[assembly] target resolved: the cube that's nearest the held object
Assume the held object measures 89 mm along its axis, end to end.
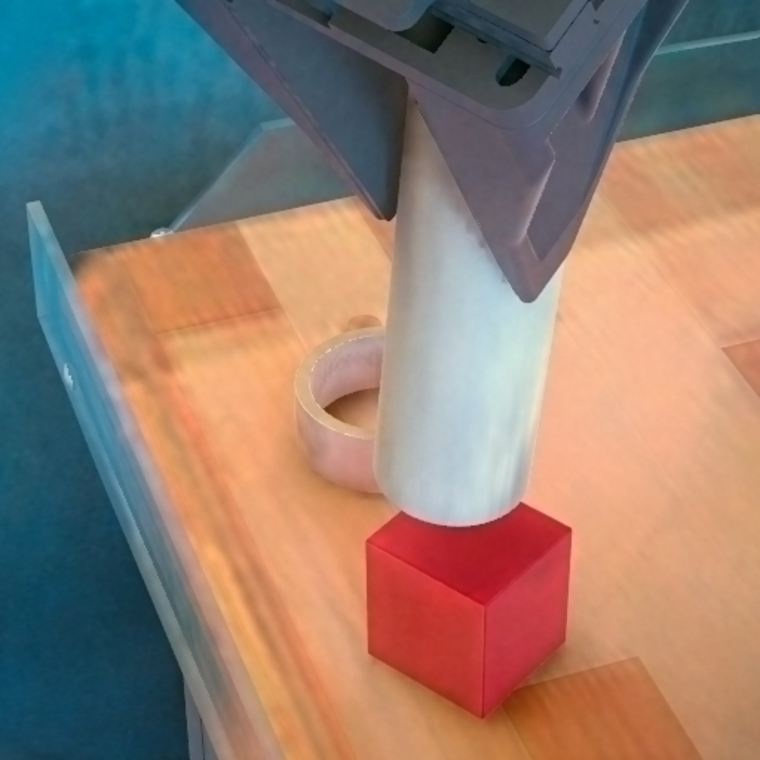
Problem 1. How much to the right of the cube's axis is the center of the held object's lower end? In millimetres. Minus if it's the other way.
-3.7
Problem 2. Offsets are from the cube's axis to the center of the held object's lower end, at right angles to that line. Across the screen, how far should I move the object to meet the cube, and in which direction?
3.7 mm to the right
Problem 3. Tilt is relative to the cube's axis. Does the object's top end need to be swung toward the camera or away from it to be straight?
The top end needs to be swung away from the camera.
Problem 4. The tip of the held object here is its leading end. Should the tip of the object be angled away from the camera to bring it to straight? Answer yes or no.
no
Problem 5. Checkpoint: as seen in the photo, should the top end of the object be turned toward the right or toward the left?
left
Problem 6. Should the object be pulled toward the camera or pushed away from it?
pushed
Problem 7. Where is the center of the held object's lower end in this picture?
x=450, y=472
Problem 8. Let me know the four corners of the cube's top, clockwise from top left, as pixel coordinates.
x=363, y=539, x=454, y=463, x=574, y=526, x=485, y=607
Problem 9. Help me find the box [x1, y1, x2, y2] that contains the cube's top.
[363, 463, 574, 607]
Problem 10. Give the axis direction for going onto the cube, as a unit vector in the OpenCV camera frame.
[0.00, 0.78, 0.62]
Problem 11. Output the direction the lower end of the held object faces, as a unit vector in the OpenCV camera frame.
[-0.07, 0.75, 0.66]
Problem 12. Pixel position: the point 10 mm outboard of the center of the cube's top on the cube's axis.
x=470, y=493
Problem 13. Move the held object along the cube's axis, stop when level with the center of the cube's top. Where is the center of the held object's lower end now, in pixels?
x=449, y=550
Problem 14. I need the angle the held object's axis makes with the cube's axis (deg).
5 degrees
